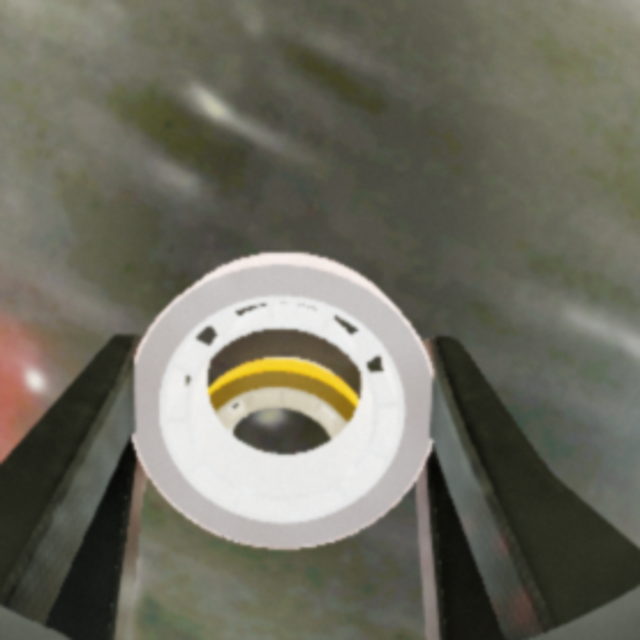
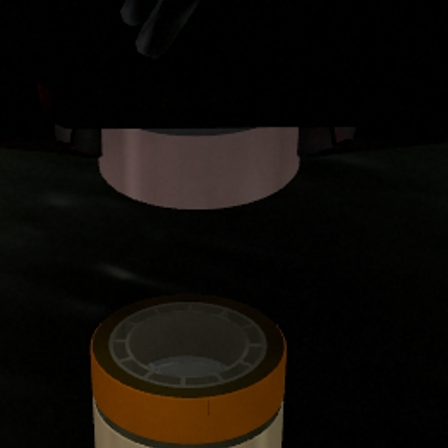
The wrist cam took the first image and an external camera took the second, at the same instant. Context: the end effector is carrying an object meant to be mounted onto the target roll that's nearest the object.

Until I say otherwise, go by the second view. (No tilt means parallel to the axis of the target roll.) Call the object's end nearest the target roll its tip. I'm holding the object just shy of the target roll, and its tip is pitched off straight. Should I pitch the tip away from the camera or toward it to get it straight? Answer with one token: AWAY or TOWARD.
TOWARD
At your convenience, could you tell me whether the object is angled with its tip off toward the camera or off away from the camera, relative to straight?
Away
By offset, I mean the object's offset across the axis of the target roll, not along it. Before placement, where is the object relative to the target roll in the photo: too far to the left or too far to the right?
It's too far to the right.
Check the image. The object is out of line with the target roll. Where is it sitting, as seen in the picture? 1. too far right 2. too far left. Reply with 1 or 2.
1
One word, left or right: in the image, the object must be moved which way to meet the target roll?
left
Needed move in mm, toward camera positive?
25.6 mm
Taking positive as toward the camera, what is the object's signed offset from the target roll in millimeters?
-25.6 mm
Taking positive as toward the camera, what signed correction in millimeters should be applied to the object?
+25.6 mm
